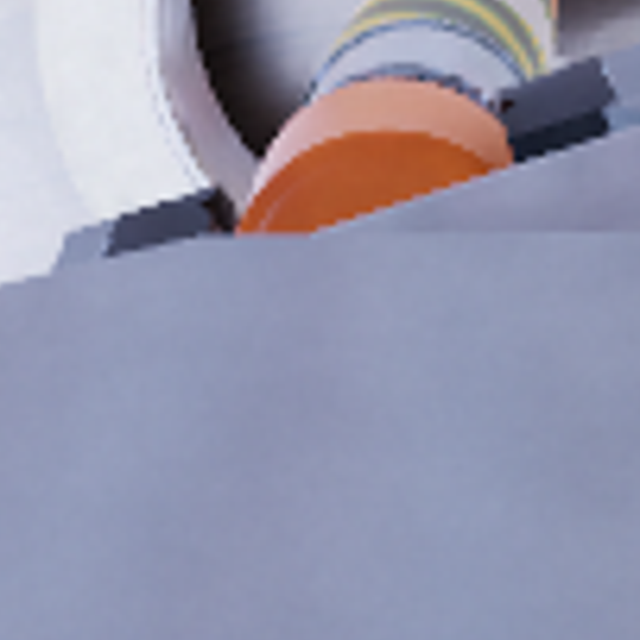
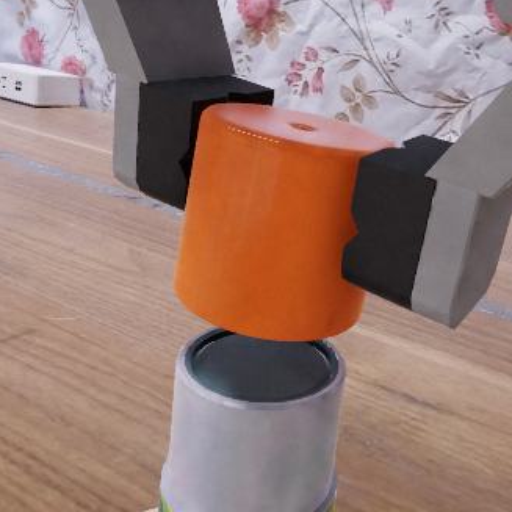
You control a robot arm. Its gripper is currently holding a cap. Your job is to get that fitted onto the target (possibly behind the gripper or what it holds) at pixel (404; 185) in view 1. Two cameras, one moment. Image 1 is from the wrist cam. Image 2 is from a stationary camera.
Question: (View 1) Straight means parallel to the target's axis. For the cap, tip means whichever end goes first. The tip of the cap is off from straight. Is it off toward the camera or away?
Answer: away
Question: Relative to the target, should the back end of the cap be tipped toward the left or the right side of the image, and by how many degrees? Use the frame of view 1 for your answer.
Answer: Toward the left side, 3.3 degrees
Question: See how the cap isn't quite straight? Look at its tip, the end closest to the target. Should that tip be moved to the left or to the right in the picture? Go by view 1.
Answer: Right
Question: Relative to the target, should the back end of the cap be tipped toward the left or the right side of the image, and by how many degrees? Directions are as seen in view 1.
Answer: Toward the left side, 3.3 degrees
